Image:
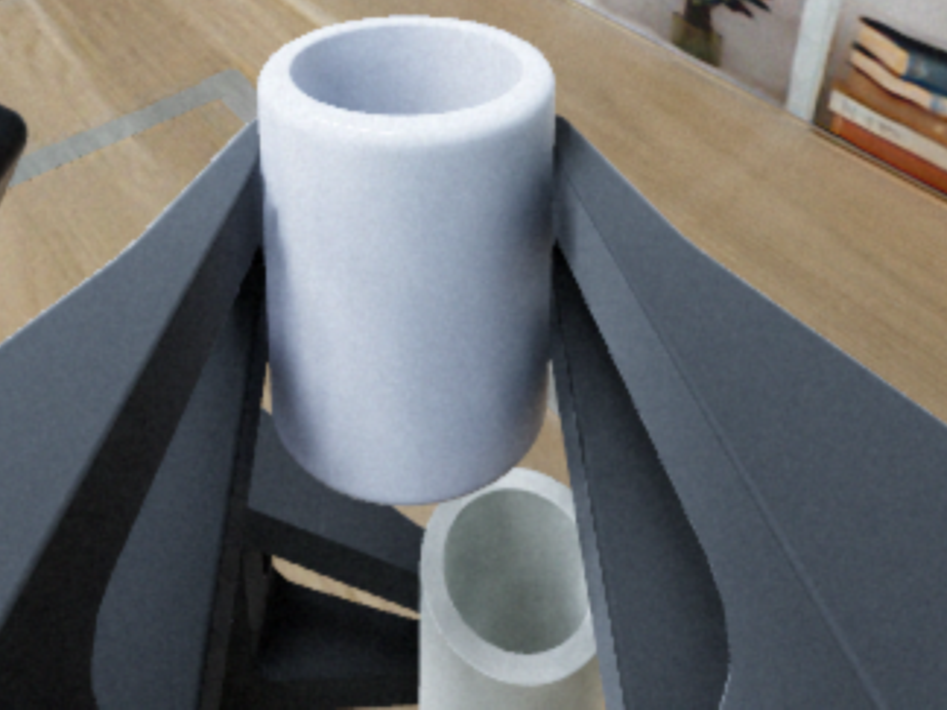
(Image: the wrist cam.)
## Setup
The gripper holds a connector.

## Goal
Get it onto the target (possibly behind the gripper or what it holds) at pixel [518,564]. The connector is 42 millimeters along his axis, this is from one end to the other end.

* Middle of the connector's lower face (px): (409, 390)
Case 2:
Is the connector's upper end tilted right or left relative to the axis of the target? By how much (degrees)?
Left, 1°
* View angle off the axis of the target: 30°
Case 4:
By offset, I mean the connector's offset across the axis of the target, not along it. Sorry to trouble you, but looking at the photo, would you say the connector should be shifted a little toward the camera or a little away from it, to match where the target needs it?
toward
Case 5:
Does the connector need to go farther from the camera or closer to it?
Closer to the camera, by 1 mm.
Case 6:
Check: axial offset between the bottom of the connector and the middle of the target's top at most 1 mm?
No
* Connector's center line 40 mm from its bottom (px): (406, 81)
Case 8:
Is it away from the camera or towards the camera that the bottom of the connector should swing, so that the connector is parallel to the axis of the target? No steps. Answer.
Away
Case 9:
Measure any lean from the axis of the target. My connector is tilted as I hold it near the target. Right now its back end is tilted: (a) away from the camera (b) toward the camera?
a
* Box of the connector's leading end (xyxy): [271, 301, 547, 511]
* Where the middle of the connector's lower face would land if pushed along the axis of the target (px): (410, 547)
